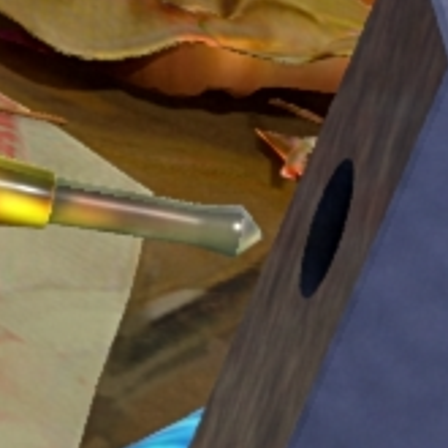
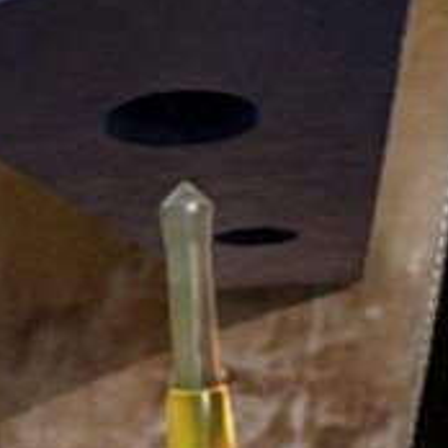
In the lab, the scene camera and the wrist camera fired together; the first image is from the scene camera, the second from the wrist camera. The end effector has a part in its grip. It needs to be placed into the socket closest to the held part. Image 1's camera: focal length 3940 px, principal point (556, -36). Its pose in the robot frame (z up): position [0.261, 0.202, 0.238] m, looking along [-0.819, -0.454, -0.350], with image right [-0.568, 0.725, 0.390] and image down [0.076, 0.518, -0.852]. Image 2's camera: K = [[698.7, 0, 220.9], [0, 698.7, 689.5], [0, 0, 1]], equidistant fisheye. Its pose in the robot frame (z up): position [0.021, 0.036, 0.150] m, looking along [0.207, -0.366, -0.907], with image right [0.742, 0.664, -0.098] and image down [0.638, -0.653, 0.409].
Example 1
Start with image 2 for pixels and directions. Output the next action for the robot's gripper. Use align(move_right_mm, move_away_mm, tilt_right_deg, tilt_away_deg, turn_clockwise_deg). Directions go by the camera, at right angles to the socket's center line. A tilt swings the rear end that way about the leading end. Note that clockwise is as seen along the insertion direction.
align(0.1, -2.8, 0, -9, 0)
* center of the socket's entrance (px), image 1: (326, 228)
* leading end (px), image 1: (264, 236)
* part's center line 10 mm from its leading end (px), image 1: (148, 216)
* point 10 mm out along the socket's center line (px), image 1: (216, 193)
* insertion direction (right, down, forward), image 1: [0.91, 0.31, 0.26]
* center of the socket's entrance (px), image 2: (181, 120)
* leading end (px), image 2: (184, 180)
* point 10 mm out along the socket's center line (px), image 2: (188, 232)
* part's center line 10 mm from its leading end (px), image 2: (191, 293)
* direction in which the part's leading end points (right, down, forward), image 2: [-0.05, -0.84, -0.55]
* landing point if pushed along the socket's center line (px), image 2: (181, 132)
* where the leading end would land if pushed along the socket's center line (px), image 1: (314, 252)
